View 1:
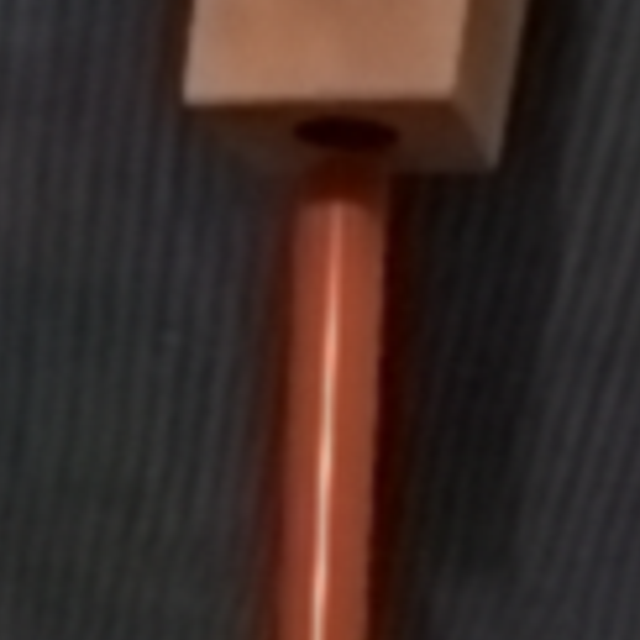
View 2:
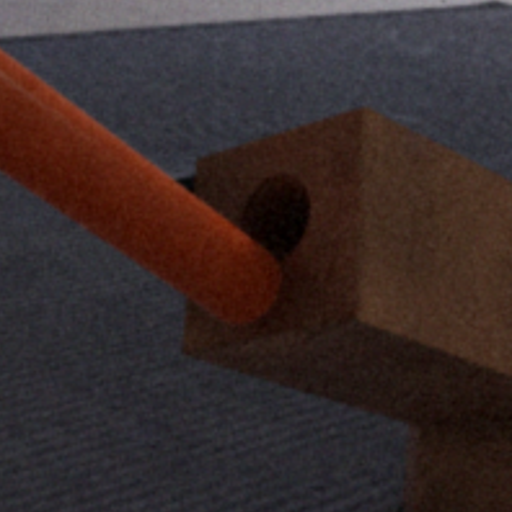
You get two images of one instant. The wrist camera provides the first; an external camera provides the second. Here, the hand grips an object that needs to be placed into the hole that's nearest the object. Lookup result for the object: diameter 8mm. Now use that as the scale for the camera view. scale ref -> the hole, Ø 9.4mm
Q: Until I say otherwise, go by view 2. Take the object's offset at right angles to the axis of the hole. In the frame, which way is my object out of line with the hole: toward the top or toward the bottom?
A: bottom
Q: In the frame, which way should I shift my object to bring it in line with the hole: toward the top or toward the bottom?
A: top
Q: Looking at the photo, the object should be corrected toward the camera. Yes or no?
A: No
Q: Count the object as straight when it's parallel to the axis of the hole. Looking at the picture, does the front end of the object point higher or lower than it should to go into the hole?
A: lower
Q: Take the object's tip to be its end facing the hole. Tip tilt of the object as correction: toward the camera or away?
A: As correction, the tip should be tilted 5° toward the camera.
